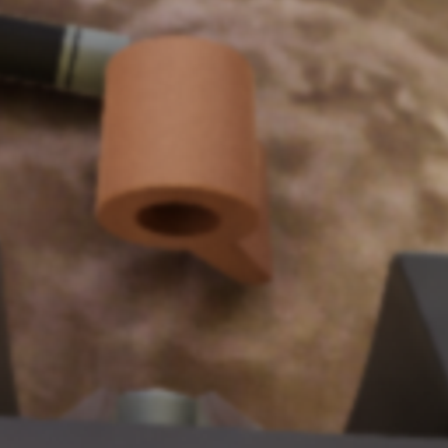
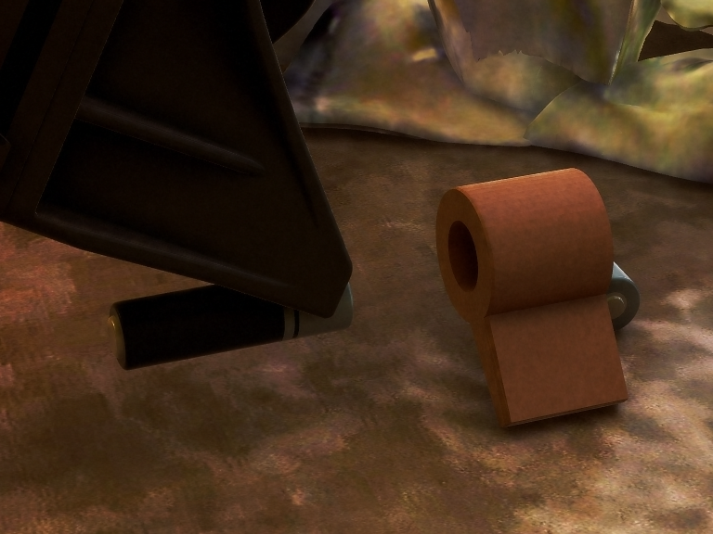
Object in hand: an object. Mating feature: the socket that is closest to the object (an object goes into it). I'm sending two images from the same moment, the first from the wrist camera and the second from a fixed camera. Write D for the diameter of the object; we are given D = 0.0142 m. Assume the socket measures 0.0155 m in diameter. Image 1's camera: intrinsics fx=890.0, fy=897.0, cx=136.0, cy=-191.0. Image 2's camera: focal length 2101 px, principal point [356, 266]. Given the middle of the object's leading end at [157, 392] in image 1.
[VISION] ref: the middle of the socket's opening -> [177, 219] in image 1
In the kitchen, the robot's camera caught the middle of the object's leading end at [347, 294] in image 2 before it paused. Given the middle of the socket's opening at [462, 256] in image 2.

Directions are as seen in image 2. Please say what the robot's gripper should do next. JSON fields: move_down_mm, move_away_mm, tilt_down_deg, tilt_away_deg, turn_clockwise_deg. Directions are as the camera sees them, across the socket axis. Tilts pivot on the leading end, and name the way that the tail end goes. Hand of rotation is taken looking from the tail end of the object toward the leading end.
{"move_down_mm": -3.6, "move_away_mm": -4.2, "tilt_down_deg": 0, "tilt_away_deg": -1, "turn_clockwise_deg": 0}
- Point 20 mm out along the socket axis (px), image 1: [176, 347]
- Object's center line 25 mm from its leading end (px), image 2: [233, 315]
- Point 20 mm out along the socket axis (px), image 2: [374, 272]
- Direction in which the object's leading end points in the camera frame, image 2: [0.93, -0.17, 0.31]
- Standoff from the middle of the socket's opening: 25 mm
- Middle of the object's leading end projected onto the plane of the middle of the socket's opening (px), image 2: [458, 274]
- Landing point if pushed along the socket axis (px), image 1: [161, 229]
